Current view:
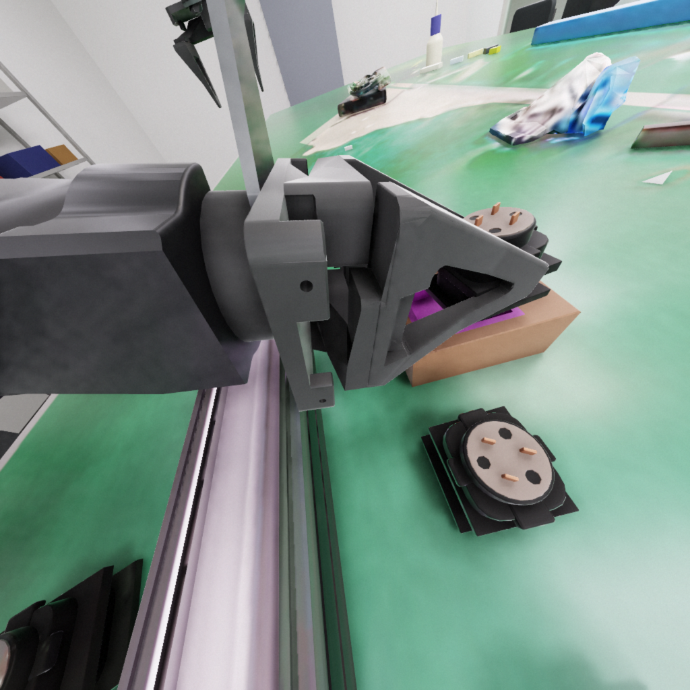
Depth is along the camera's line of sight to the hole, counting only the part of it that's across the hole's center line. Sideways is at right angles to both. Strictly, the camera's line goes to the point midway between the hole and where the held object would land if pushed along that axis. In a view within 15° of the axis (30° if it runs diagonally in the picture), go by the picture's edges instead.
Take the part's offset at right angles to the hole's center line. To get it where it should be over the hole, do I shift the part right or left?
left

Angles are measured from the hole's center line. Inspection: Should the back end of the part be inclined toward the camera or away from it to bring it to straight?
The back end should be inclined 3° toward the camera.

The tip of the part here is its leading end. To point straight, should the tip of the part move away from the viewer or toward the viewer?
away

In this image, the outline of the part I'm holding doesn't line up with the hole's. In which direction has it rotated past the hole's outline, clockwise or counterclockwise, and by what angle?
Counterclockwise, 6°.

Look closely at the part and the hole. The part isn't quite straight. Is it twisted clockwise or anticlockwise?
anticlockwise

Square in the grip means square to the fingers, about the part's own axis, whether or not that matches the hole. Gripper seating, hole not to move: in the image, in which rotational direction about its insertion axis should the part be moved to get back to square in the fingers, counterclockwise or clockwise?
Clockwise

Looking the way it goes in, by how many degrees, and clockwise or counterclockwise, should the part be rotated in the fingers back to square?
It should be rotated 6° clockwise back to square.

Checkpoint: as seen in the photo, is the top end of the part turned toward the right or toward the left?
left

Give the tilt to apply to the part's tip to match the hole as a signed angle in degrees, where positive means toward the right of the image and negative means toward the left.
-2°

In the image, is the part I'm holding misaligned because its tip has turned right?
Yes
